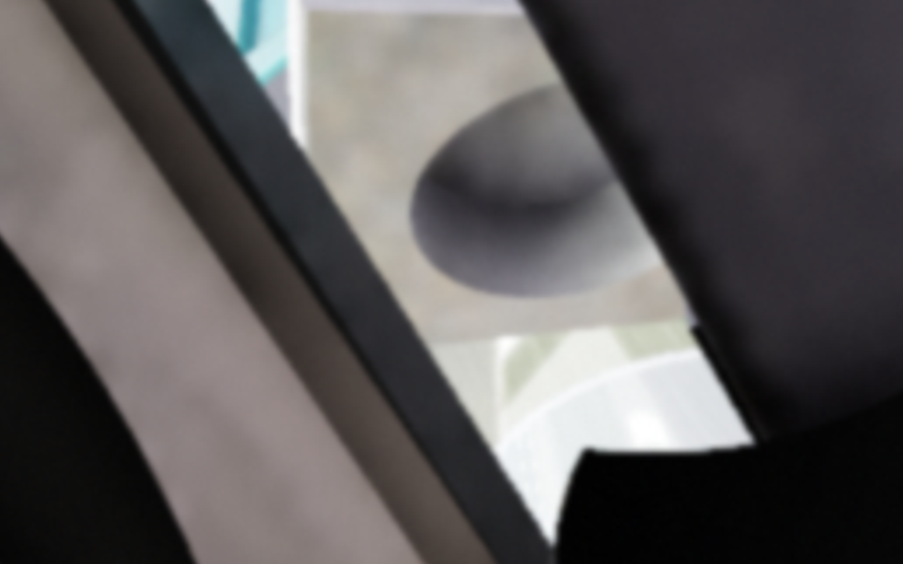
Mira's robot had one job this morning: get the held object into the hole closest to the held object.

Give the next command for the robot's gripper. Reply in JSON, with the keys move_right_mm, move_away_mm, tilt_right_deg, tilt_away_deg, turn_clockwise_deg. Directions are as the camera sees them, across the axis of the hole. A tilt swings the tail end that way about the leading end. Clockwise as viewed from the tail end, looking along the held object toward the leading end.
{"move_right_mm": 0.2, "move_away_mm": -8.7, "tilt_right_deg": 0, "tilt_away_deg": 1, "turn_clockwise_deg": 0}

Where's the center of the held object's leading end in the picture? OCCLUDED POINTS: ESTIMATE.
[651, 442]

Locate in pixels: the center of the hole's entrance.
[580, 199]

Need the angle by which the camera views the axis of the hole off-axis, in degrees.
52°

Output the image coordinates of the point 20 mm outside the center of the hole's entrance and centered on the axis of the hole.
[620, 332]

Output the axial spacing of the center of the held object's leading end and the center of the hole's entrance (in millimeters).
30.0 mm

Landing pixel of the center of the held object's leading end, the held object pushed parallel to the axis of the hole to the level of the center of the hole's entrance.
[590, 239]
